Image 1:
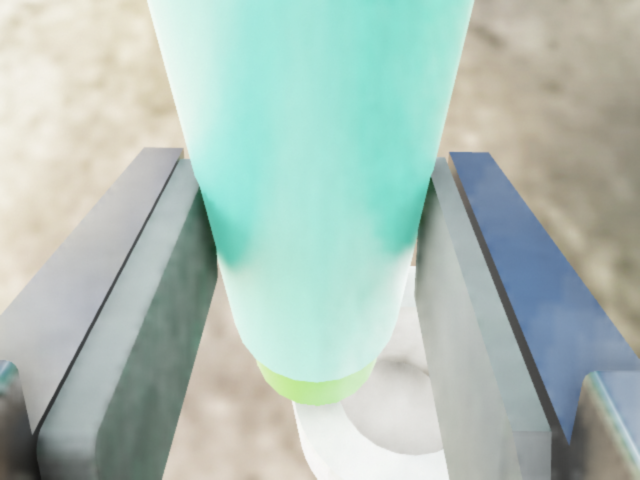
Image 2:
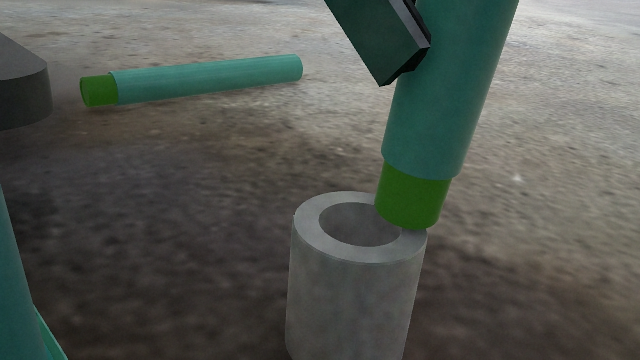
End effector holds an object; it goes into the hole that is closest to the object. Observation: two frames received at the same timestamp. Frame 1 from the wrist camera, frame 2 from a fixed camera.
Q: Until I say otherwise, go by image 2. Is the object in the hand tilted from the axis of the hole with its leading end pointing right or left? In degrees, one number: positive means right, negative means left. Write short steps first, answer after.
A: Leading end at (405, 210)
50 mm back along its center line: (452, 48)
If it were straight, that would be at (436, 43)
The difference has a component of 15.9 px right
At about 4.01 px/mm, that's 15.9 / 4.01 = 4.0 mm
Its tail end leans asin(4.0 / 50) = 5° that way, so its leading end points left
Answer: -5
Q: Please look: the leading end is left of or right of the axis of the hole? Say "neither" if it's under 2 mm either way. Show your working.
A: Leading end at (405, 210), hole at (360, 222)
Gap along the axis ≈ 1.0 mm
Pushed straight in, it lands at (405, 213)
Its miss has a component of 43.1 px right
Scale that way ≈ 3.4 px/mm
Offset = 43.1 / 3.4 = 12.7 mm
Answer: right
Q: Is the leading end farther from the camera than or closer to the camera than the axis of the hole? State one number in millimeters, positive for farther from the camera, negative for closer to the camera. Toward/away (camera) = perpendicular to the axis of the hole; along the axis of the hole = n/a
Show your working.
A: Image 2: leading end at (405, 210), hole at (360, 222)
Image 1: leading end at (316, 347), hole at (410, 378)
Let g be the gap along the axis, d the offset away from image 2's camera, and s the offset to the right in image 2
s ≈ 12.6 mm
In image 2 it looks 5.6 mm out along the axis: 0.86 g + 0.52 d - 0.03 s = 5.6
In image 1 it looks -2.9 mm out along the axis: 0.24 g - 0.87 d + 0.44 s = -2.9
Solving: g = 0.9 mm, d = 10.0 mm
Answer: 10.0
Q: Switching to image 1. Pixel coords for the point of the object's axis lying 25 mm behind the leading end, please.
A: (315, 282)
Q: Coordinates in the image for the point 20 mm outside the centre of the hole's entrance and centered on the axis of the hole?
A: (426, 347)
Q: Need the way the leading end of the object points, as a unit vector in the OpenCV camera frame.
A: [0.00, 0.47, 0.88]
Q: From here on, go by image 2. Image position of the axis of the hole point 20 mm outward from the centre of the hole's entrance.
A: (368, 160)
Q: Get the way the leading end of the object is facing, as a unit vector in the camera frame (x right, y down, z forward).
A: [-0.15, 0.85, 0.51]
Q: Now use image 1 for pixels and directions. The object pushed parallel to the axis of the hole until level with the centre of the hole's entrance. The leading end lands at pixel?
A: (316, 348)
